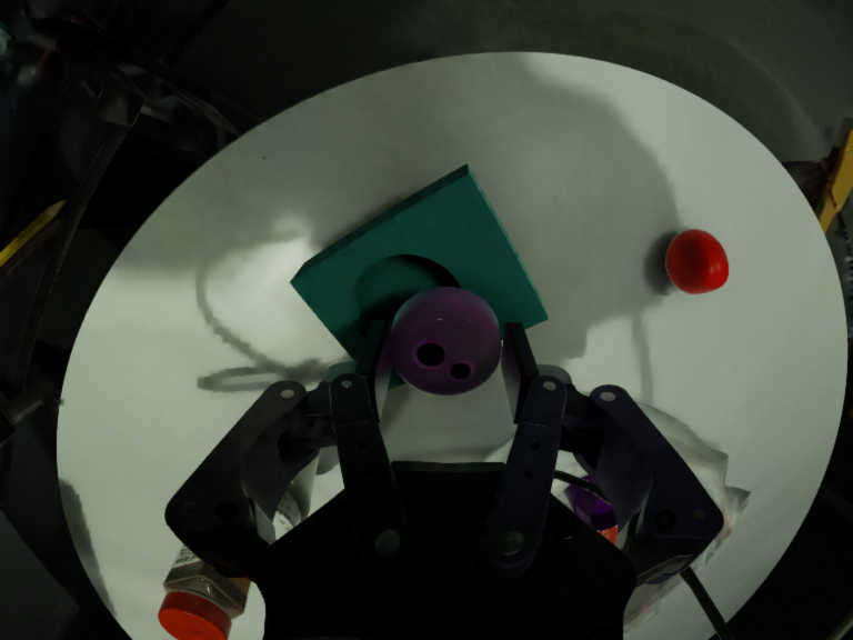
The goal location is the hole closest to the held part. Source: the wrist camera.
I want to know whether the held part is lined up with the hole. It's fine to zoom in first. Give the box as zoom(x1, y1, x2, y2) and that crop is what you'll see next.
zoom(350, 190, 630, 470)
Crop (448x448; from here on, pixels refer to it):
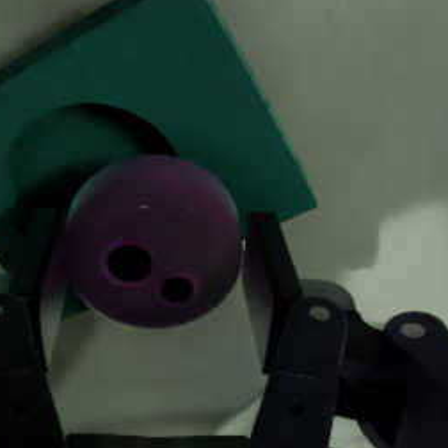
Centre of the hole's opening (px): (90, 190)
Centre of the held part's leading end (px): (152, 230)
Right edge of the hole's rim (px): (185, 201)
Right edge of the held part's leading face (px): (237, 240)
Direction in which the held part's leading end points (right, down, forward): [0.05, -0.52, 0.85]
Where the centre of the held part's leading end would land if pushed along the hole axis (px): (153, 211)
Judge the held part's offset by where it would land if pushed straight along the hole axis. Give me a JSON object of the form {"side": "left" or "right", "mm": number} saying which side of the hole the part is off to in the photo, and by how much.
{"side": "right", "mm": 17.3}
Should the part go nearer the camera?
Yes
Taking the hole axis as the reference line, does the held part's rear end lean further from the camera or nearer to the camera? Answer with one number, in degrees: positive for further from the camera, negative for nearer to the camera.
-1
